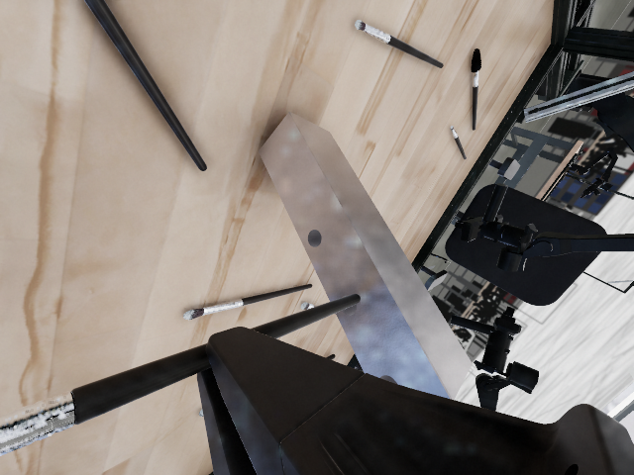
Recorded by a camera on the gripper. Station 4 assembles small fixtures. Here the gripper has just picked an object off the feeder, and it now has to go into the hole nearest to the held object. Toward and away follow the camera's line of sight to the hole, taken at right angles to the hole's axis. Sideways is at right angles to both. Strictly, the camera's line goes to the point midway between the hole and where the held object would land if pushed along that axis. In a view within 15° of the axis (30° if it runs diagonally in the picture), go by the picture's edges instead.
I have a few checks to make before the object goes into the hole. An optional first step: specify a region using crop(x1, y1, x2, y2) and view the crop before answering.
crop(290, 260, 390, 360)
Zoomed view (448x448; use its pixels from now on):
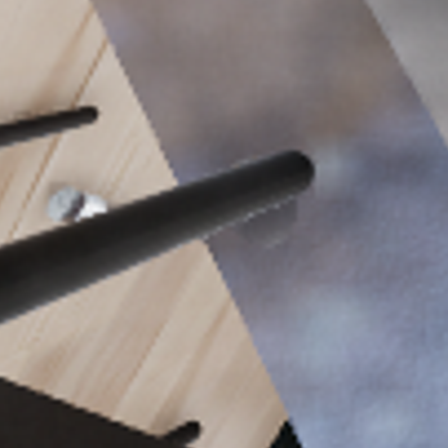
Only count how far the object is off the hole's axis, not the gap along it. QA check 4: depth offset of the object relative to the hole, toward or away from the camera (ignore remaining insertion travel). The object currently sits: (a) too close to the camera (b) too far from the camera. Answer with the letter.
a
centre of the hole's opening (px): (258, 202)
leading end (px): (303, 167)
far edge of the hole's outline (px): (224, 214)
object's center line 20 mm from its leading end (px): (198, 208)
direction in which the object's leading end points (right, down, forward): [0.62, -0.02, 0.78]
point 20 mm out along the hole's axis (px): (153, 241)
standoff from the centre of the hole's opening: 3.0 mm
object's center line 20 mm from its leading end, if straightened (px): (197, 204)
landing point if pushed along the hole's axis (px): (317, 163)
